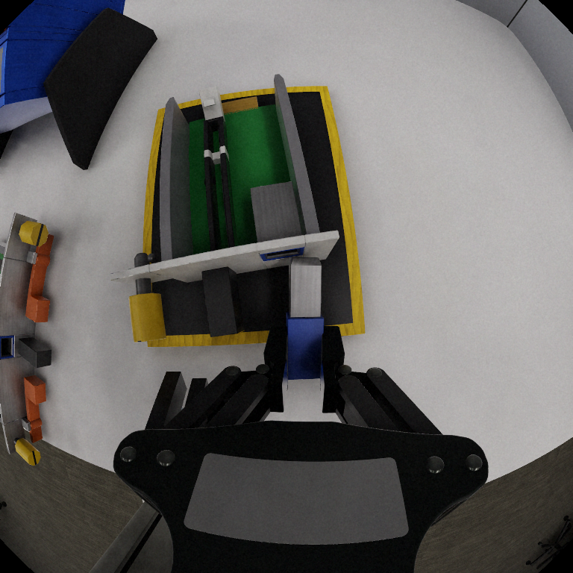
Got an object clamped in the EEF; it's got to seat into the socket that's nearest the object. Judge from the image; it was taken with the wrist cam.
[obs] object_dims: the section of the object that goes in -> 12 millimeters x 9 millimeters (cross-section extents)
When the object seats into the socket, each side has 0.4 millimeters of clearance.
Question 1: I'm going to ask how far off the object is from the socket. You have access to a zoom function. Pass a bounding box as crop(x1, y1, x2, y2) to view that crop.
crop(250, 230, 400, 380)
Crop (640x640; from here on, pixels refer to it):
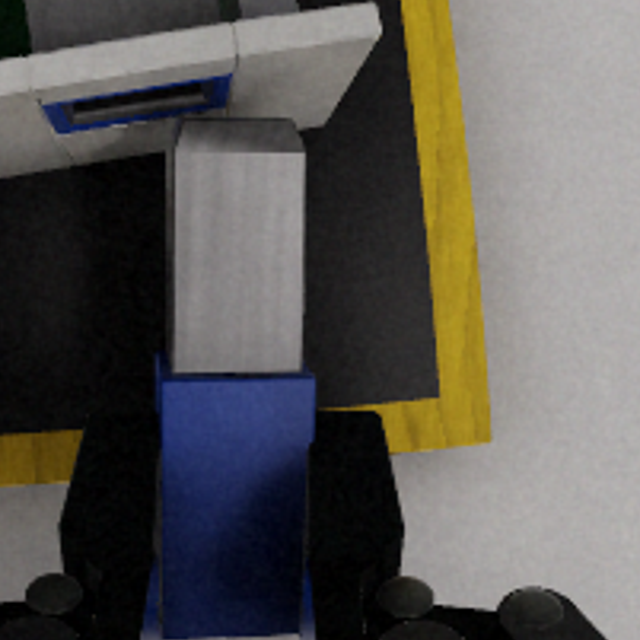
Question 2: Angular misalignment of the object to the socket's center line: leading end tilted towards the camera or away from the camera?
towards
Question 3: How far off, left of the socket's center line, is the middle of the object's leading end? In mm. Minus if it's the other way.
-8.4
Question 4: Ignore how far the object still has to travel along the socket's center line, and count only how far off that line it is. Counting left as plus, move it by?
8.4 mm
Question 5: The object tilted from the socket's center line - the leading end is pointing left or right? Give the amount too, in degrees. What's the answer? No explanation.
10° right
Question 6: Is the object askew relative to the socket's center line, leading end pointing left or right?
right
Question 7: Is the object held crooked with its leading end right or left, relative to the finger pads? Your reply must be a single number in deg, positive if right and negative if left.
0
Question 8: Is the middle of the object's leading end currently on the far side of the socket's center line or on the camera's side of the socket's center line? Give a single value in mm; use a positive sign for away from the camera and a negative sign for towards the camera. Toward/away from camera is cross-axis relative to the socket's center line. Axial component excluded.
-0.1
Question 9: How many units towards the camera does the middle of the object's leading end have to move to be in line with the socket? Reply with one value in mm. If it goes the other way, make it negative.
-0.1
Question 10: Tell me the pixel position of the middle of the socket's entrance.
(139,106)
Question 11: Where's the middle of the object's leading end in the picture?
(233,117)
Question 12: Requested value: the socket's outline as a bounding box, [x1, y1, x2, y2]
[61, 81, 212, 129]
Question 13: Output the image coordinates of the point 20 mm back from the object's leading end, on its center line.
(232,332)
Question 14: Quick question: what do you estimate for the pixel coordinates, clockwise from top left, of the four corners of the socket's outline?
(61,106), (212,81), (209,107), (72,129)
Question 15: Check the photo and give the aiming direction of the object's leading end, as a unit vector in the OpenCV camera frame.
[0.00, -0.99, -0.13]
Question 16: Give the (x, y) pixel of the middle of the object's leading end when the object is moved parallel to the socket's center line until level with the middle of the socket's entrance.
(229,91)
